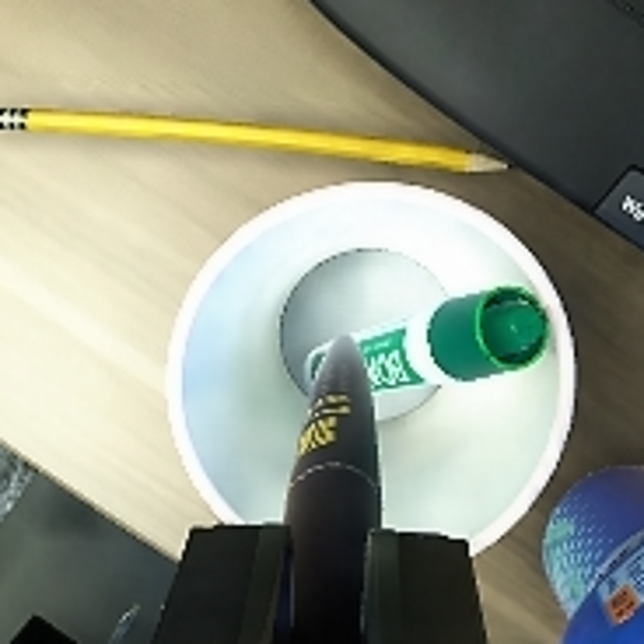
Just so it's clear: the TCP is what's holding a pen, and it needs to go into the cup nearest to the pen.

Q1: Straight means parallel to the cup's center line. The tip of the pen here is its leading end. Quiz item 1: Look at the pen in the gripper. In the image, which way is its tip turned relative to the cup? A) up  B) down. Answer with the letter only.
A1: A
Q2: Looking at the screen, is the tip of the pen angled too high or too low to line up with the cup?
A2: Too high
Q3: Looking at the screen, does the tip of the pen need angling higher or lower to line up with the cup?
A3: Lower
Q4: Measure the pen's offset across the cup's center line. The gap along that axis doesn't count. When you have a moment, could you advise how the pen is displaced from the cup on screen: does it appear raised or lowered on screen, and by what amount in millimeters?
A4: Raised, 12.1 mm
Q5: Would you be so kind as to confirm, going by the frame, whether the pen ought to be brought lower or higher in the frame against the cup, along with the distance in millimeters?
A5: Lower, 12.1 mm
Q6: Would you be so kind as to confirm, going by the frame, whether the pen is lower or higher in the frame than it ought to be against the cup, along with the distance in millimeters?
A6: Higher, 12.1 mm
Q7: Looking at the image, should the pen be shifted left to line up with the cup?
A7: No
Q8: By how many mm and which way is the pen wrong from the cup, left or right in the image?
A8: 5.6 mm left
